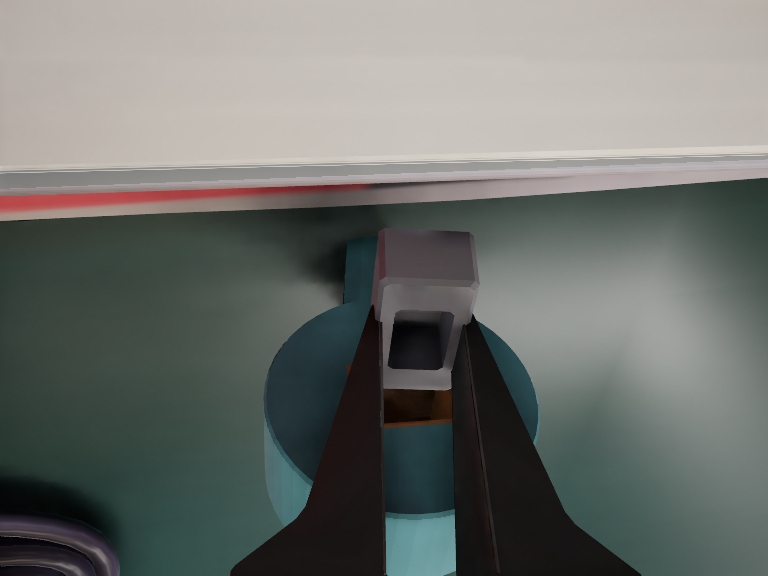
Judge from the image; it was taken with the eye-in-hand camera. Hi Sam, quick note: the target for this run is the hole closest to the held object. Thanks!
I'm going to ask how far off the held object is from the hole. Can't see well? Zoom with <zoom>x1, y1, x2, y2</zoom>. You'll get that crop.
<zoom>180, 170, 550, 540</zoom>
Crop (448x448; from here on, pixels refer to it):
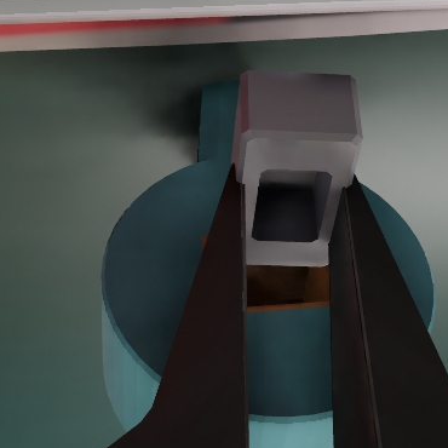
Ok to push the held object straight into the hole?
No. Tilt the held object's back end 4.3 degrees away from the viewer, pivoting on its leading end. Twist it 7.3 degrees anticlockwise, as seen from its back end. Move the held object 1.9 mm away from the viewer. Then slide it straight in.
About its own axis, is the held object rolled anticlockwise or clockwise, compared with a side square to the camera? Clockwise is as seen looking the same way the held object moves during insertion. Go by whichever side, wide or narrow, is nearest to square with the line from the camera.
Anticlockwise
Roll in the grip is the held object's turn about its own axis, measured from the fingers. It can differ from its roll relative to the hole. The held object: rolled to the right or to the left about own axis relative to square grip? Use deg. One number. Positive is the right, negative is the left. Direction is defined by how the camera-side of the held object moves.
1.0
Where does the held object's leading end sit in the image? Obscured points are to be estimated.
(277, 237)
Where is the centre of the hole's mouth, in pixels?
(270, 270)
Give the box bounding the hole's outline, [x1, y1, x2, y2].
[209, 234, 333, 308]
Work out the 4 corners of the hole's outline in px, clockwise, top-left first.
(209, 240), (316, 234), (333, 300), (220, 308)
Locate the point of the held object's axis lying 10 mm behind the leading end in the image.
(288, 174)
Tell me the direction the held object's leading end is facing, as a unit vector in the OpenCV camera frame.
[-0.08, 0.66, 0.75]
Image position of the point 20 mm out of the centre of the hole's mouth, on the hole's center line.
(292, 136)
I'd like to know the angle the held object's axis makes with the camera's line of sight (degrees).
36.7
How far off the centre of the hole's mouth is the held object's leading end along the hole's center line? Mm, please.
7.7 mm
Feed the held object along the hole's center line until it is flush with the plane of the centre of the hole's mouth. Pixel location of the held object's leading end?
(269, 284)
